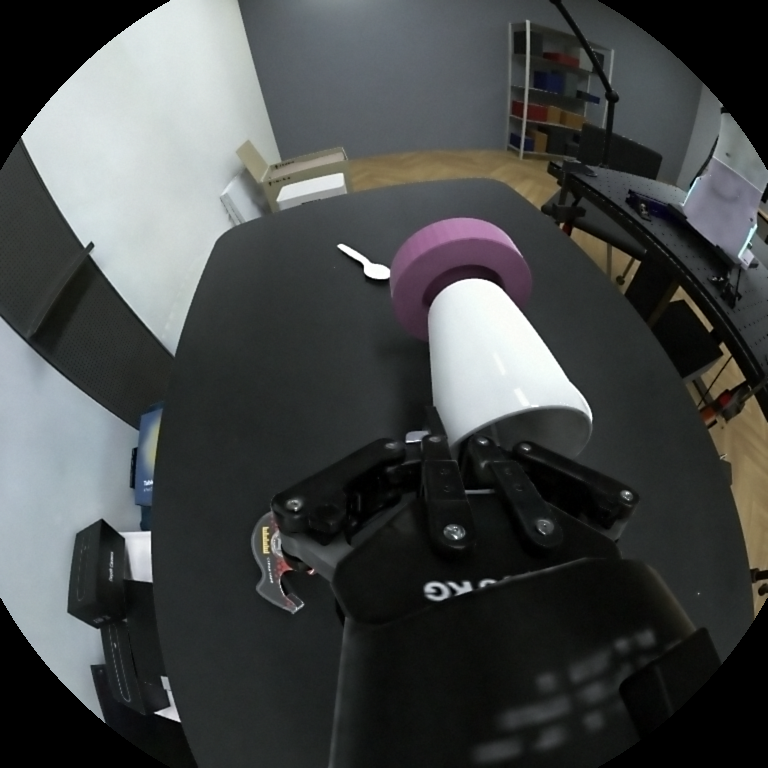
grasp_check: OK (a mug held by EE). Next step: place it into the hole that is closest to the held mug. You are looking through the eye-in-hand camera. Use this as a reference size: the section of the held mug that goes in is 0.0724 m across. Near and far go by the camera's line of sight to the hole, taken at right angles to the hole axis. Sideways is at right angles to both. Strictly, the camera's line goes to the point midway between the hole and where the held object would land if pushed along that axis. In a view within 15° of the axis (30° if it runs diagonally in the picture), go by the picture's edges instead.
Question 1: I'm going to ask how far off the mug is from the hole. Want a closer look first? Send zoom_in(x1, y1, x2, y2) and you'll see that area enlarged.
zoom_in(290, 140, 630, 480)
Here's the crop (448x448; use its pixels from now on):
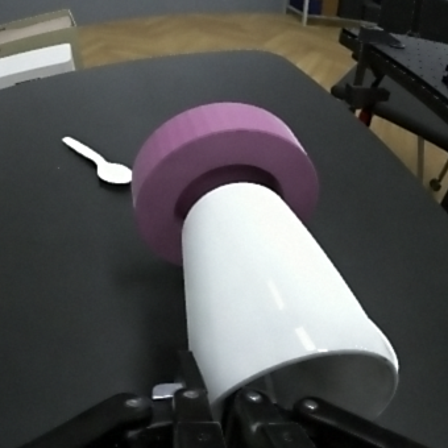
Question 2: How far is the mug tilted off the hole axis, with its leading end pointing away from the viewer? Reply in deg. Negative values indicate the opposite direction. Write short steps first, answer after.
If it were straight, the mug would be seen about 48° from end-on
It's seen about 36° from end-on
Its back end leans 48 - 36 = 12° toward the viewer, so its leading end points away from the viewer
Answer: 12
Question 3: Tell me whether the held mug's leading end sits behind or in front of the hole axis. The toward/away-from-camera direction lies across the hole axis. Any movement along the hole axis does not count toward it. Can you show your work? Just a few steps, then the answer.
Leading end at [237, 232], hole at [230, 210]
Gap along the axis ≈ 29.4 mm
Pushed straight in, it lands at [226, 200]
Its miss has a component of 11.0 px toward the viewer
Scale that way ≈ 1.07 px/mm
Offset = 11.0 / 1.07 = 10.3 mm
Answer: In front
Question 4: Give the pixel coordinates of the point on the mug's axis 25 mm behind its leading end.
[246, 256]
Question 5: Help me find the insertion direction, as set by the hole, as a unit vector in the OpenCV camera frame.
[-0.06, -0.85, 0.53]
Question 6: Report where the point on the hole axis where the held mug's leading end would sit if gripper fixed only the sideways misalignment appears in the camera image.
[241, 242]
